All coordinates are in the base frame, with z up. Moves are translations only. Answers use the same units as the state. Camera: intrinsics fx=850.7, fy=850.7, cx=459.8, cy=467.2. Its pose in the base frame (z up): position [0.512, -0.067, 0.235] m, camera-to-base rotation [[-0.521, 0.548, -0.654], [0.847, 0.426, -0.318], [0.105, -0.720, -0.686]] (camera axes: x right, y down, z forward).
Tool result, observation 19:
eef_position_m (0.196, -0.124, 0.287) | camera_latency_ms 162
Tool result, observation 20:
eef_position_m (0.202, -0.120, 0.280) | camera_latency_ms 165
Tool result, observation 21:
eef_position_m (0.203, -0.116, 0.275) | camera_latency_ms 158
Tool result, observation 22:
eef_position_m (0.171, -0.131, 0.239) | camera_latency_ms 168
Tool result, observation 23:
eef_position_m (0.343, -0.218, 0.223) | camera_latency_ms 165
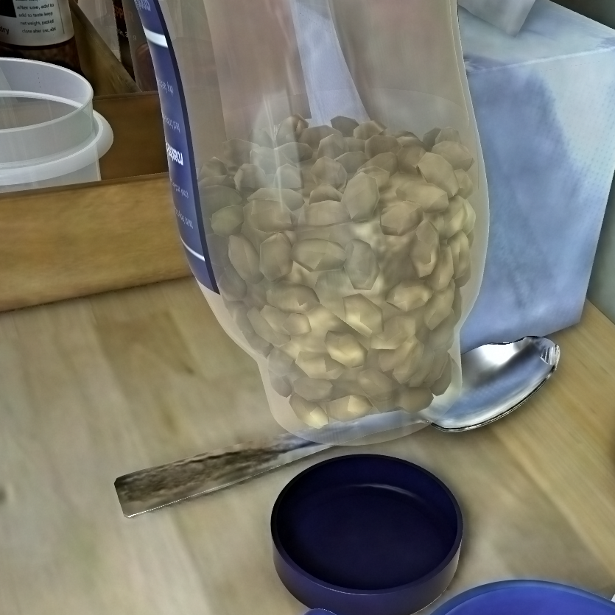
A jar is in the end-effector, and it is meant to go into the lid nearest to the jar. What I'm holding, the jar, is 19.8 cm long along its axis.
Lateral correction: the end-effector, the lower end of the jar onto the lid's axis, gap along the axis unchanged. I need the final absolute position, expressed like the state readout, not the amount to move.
(0.351, -0.209, 0.223)
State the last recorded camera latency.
165 ms
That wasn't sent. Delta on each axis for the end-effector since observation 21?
(0.140, -0.102, -0.052)
